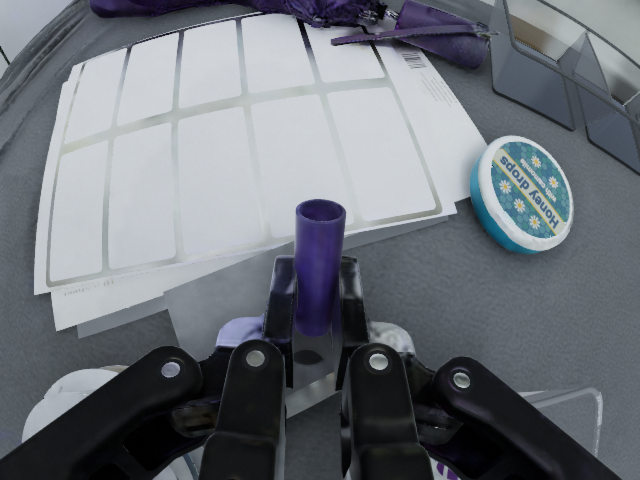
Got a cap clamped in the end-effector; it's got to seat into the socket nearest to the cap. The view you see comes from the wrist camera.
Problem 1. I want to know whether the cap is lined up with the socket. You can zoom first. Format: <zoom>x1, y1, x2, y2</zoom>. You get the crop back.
<zoom>180, 170, 440, 430</zoom>
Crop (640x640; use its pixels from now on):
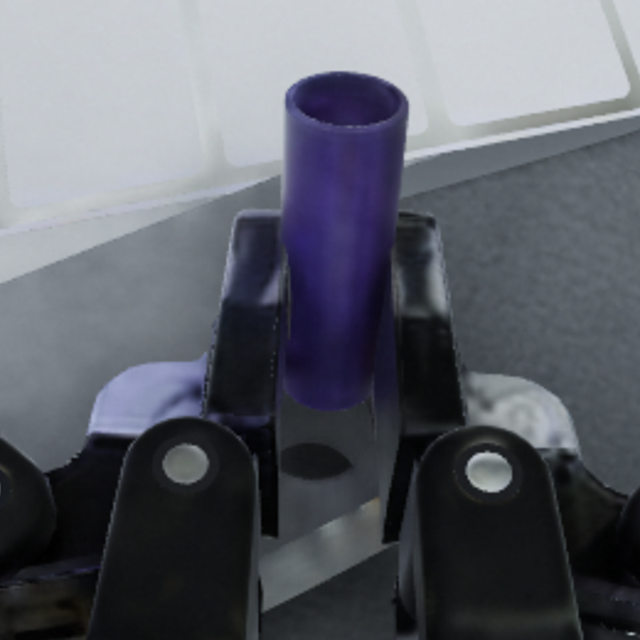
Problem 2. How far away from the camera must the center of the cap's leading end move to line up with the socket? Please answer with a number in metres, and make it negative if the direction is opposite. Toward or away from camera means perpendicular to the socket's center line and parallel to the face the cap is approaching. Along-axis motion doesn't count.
-0.0069
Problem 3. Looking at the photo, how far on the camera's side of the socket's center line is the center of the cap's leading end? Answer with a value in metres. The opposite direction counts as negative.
-0.0069
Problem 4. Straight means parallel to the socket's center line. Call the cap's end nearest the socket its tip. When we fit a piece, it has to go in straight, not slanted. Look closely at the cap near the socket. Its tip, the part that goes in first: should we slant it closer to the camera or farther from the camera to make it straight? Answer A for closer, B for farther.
B
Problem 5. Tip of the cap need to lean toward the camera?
No
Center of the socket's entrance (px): (313, 424)
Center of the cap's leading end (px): (328, 374)
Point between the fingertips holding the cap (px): (335, 274)
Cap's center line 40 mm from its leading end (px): (344, 137)
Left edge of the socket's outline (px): (254, 420)
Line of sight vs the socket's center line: 24°
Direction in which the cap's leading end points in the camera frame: [-0.06, 0.83, 0.55]
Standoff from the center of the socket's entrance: 0.0031 m
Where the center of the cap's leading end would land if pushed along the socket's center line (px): (327, 383)
